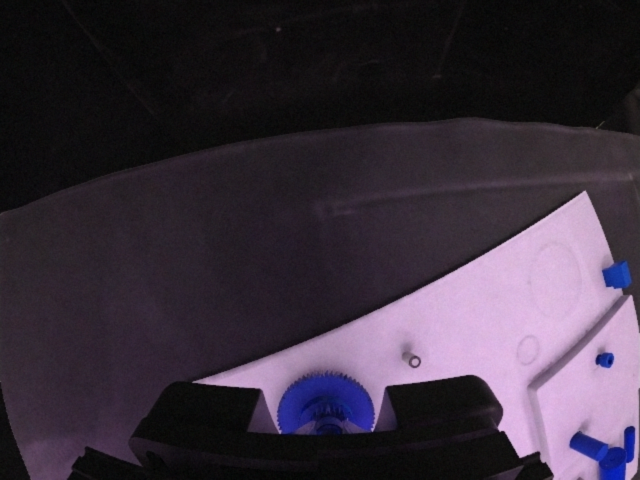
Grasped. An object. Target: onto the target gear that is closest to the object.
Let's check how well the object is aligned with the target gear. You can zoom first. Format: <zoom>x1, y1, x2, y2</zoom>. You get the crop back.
<zoom>270, 370, 380, 480</zoom>
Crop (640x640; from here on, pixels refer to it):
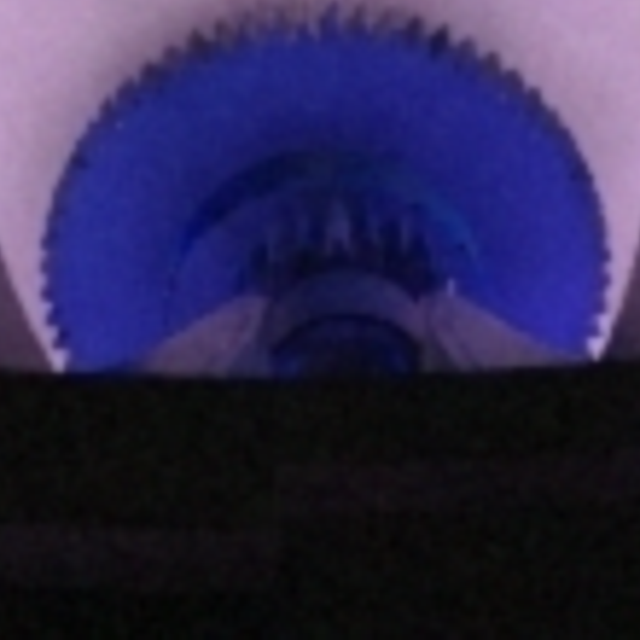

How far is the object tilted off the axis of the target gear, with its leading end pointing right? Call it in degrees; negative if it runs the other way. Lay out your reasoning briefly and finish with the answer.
Leading end at (342, 296)
10 mm back along its center line: (344, 337)
If it were straight, that would be at (343, 335)
The difference has a component of 1.4 px right
At about 10.52 px/mm, that's 1.4 / 10.52 = 0.1 mm
Its rear end leans asin(0.1 / 10) = 1° that way, so its leading end points left
Answer: -1

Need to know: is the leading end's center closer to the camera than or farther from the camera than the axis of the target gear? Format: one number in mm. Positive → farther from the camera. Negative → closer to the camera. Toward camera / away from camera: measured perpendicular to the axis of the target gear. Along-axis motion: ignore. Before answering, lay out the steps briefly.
Leading end at (342, 296), target gear at (325, 324)
Gap along the axis ≈ 1.5 mm
Pushed straight on, it lands at (342, 291)
Its miss has a component of 33.3 px closer to the camera
Scale that way ≈ 8.46 px/mm
Offset = 33.3 / 8.46 = 3.9 mm
Answer: -3.9

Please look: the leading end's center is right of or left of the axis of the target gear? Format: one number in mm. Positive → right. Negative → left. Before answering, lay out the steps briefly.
Leading end at (342, 296), target gear at (325, 324)
Gap along the axis ≈ 1.5 mm
Pushed straight on, it lands at (342, 291)
Its miss has a component of 17.0 px right
Scale that way ≈ 9.85 px/mm
Offset = 17.0 / 9.85 = 1.7 mm
Answer: 1.7
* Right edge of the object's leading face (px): (451, 293)
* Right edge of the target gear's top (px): (489, 319)
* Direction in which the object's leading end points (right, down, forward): [0.01, 0.18, 0.98]
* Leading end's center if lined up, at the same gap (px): (325, 330)
